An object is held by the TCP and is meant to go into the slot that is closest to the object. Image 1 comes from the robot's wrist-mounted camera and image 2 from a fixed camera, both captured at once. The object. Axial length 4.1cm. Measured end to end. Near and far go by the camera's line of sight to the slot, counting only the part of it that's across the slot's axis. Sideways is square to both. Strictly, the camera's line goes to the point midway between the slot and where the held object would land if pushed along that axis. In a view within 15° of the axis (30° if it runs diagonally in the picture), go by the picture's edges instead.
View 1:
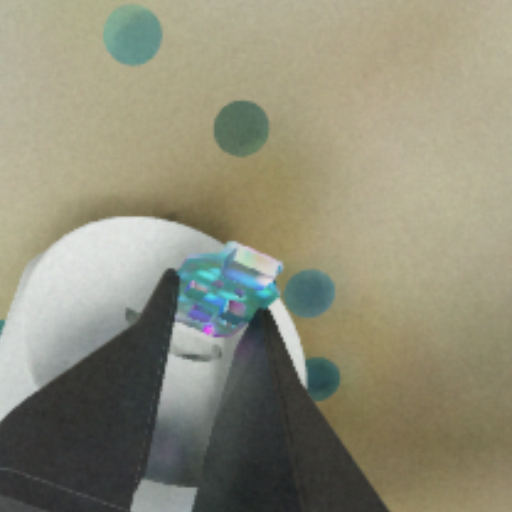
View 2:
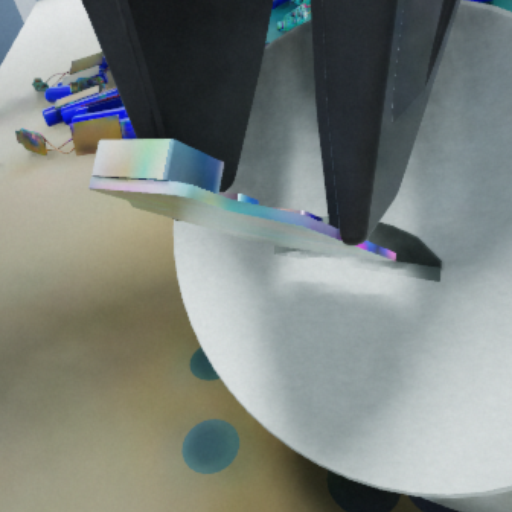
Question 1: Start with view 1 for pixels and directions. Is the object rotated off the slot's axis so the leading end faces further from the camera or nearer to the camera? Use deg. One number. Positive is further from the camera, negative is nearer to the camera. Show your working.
Leading end at (186, 325)
30 mm back along its center line: (236, 275)
If it were straight, that would be at (244, 252)
The difference has a component of 20.7 px nearer to the camera
At about 3.57 px/mm, that's 20.7 / 3.57 = 5.8 mm
Its tail end leans asin(5.8 / 30) = 11° that way, so its leading end points further from the camera
Answer: 11
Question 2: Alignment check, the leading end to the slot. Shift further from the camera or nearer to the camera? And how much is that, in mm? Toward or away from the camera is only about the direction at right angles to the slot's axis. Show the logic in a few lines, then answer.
View 1: leading end at (186, 325), slot at (172, 340)
View 2: leading end at (326, 246), slot at (349, 242)
Let g be the gap along the axis, d the offset away from view 1's camera, and s the offset to the right in view 1
s ≈ 0.3 mm
In view 1 it looks 4.7 mm out along the axis: 0.61 g + 0.79 d = 4.7
In view 2 it looks 0.1 mm across the axis (down is positive): 0.82 d - 0.58 s = 0.1
Solving: g = 7.3 mm, d = 0.3 mm
Answer: Nearer, 0.3 mm
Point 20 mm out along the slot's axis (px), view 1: (207, 296)
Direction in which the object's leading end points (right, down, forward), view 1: [-0.34, 0.32, 0.88]
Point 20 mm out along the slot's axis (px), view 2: (283, 251)
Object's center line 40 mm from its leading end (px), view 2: (130, 180)
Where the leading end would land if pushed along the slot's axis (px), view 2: (347, 243)
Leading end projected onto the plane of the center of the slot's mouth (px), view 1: (174, 340)
